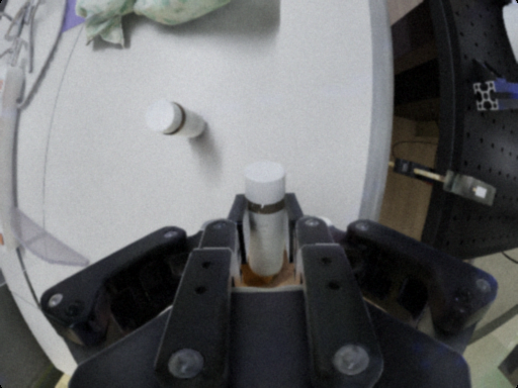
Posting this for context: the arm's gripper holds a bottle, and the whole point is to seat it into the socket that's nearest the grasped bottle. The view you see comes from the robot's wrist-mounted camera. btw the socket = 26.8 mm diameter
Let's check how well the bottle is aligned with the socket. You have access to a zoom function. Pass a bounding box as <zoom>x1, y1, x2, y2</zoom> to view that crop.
<zoom>170, 130, 350, 310</zoom>
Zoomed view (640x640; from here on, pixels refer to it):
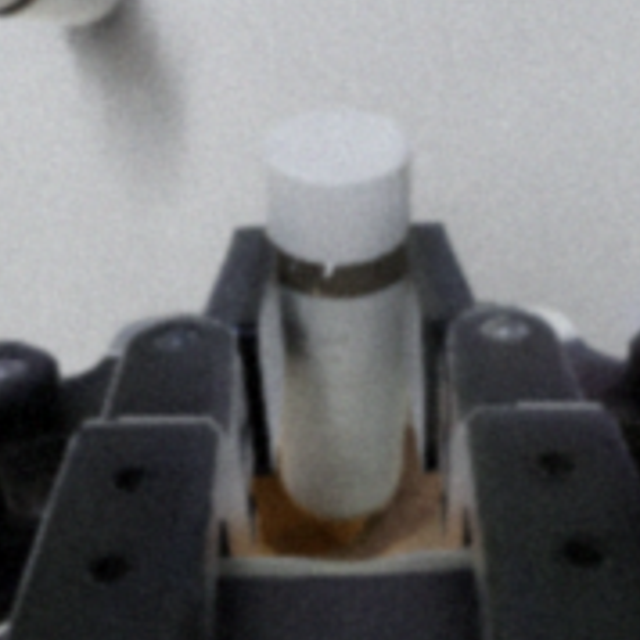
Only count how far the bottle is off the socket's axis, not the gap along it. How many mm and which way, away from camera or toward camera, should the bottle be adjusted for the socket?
3.9 mm toward the camera.
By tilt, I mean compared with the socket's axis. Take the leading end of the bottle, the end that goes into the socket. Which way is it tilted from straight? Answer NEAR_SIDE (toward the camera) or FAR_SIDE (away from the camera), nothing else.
NEAR_SIDE
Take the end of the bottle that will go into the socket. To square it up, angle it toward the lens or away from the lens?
Away from the lens
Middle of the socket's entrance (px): (303, 498)
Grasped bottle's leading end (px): (341, 477)
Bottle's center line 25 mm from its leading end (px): (340, 397)
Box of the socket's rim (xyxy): [238, 444, 370, 556]
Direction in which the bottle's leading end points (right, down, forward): [0.03, 0.81, 0.59]
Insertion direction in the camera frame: [-0.01, 0.77, 0.64]
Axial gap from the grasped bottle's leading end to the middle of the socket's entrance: 2.0 mm
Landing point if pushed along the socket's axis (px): (340, 483)
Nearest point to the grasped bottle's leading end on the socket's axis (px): (303, 493)
